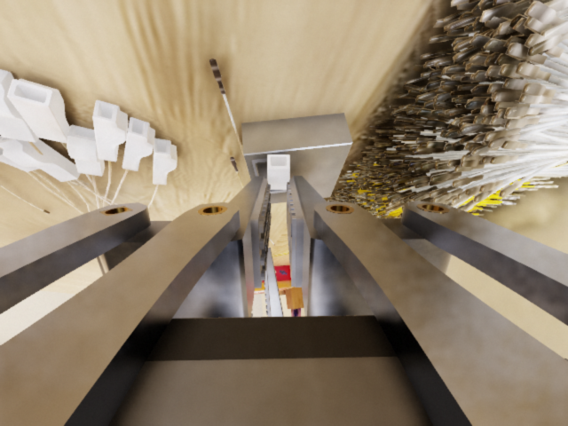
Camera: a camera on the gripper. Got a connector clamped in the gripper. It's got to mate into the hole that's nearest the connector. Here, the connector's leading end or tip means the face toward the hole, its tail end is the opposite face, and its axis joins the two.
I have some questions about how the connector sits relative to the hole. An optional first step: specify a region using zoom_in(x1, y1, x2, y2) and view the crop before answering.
zoom_in(240, 100, 370, 230)
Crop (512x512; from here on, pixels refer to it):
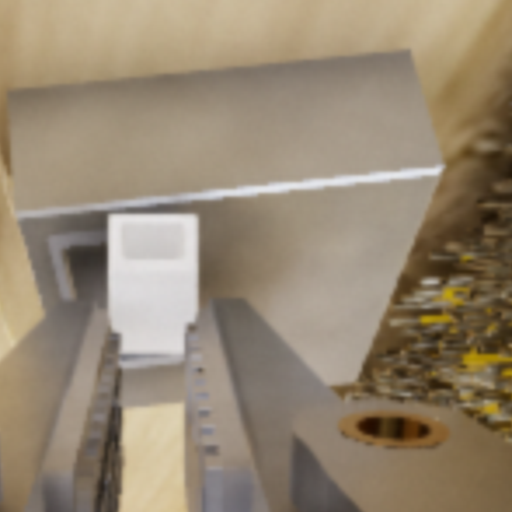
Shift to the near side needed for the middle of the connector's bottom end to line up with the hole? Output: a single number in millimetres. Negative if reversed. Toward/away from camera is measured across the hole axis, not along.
-13
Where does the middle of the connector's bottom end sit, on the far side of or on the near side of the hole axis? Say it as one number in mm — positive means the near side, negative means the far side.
13
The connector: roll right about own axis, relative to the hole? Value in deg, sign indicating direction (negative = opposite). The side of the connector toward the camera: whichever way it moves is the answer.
2
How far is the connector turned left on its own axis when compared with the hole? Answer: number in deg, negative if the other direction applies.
-2
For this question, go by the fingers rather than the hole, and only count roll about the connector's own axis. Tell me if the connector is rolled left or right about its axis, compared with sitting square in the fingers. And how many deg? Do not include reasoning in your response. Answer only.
Right, 1°
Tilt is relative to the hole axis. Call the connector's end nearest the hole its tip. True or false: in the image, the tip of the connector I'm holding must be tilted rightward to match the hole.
False
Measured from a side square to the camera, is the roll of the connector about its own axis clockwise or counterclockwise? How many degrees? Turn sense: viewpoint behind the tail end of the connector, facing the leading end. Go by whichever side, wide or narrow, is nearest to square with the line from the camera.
0°
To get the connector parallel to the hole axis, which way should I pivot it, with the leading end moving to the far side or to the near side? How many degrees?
Far side, 8°
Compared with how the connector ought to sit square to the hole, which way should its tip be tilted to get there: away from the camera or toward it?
Away from the camera
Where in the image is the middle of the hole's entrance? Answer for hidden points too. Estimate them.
(124, 308)
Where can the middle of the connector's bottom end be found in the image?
(152, 266)
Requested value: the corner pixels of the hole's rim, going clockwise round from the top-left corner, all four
(59, 248), (173, 236), (175, 354), (86, 364)
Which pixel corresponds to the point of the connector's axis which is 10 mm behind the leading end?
(153, 341)
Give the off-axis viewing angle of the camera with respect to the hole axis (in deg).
59°
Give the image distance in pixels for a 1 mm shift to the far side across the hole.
3.8
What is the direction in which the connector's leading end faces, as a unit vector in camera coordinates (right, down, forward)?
[-0.01, -0.97, 0.24]
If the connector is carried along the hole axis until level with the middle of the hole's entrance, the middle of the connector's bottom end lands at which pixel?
(150, 248)
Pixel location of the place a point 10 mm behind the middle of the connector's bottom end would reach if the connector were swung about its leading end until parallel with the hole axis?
(161, 335)
